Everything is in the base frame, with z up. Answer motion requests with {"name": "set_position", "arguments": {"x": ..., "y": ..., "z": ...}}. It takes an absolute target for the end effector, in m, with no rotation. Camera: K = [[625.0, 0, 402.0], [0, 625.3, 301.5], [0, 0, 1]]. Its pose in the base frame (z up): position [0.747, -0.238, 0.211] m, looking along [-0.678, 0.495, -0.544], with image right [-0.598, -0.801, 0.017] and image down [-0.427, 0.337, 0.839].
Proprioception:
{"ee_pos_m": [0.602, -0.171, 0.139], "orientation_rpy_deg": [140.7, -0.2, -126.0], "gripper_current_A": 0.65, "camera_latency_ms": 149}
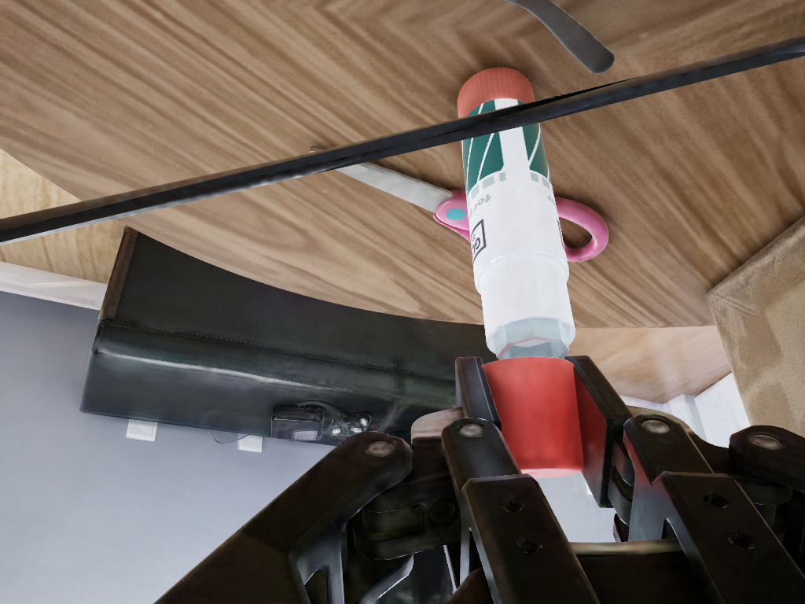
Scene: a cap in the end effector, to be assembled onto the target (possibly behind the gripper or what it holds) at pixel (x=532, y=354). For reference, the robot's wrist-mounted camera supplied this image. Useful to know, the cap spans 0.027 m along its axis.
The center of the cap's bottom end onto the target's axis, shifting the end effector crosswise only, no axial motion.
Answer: {"name": "set_position", "arguments": {"x": 0.603, "y": -0.175, "z": 0.139}}
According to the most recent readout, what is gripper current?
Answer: 0.65 A
